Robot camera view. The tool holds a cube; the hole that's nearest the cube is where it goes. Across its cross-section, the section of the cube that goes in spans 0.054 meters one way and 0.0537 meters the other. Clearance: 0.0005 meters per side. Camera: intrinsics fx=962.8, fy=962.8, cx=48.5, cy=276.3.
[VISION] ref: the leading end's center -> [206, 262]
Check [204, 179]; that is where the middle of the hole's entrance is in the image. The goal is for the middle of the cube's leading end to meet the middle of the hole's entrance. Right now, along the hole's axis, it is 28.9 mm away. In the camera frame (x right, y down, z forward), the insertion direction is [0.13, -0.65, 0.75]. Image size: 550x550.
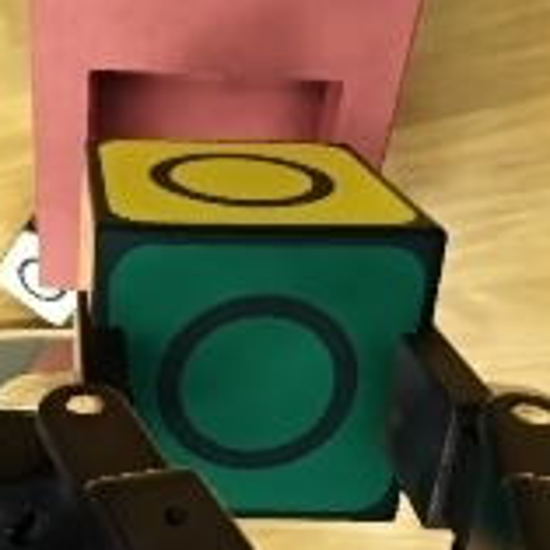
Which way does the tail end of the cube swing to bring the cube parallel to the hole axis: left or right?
Left
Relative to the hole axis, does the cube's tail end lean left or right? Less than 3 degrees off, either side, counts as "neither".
Right
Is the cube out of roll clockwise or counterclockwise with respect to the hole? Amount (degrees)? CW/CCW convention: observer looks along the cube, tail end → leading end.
Clockwise, 0.7 degrees
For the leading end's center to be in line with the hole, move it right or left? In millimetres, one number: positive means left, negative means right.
0.8
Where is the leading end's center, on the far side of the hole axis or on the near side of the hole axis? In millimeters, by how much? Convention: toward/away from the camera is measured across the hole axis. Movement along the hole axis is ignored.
Far side, 1.2 mm
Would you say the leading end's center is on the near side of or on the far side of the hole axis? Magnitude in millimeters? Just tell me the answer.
Far side, 1.2 mm
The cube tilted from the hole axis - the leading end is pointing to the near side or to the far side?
Far side
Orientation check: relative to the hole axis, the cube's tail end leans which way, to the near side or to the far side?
Near side
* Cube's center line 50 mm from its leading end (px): [250, 371]
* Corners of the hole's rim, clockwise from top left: [87, 69], [346, 81], [306, 276], [86, 261]
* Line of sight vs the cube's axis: 22.7 degrees
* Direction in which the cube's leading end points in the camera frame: [0.01, -0.37, 0.93]
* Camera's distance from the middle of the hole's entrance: 22.9 cm
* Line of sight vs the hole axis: 34.6 degrees
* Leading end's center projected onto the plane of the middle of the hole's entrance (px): [207, 183]
